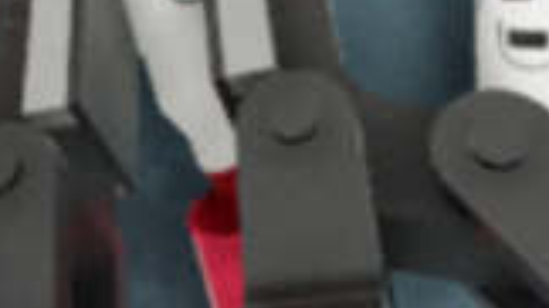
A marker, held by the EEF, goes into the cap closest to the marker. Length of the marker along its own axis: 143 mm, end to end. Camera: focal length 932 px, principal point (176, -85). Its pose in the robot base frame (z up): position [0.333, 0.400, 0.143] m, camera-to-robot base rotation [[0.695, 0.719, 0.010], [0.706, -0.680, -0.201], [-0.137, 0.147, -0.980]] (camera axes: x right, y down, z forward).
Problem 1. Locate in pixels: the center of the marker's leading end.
(228, 193)

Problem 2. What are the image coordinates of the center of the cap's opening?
(235, 207)

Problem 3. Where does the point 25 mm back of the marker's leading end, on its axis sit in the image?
(188, 45)

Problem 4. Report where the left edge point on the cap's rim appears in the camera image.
(192, 220)

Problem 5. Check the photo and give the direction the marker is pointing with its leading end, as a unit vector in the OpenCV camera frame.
[0.24, 0.93, 0.28]

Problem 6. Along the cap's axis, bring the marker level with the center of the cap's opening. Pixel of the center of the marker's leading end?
(231, 201)

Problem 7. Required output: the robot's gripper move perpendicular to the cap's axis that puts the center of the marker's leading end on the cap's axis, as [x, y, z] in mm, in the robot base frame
[0.6, 0.5, 1.7]

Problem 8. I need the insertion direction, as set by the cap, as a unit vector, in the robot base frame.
[0.85, -0.50, -0.16]

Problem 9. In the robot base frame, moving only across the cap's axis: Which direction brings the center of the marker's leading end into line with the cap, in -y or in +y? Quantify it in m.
0.000 m

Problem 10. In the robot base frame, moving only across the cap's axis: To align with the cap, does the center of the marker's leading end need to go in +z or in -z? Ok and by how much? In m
+z, 0.002 m

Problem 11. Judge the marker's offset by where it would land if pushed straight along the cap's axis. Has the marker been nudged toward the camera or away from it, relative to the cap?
Away from it

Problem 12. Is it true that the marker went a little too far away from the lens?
Yes

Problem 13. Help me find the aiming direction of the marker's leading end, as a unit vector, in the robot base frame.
[0.84, -0.52, -0.17]
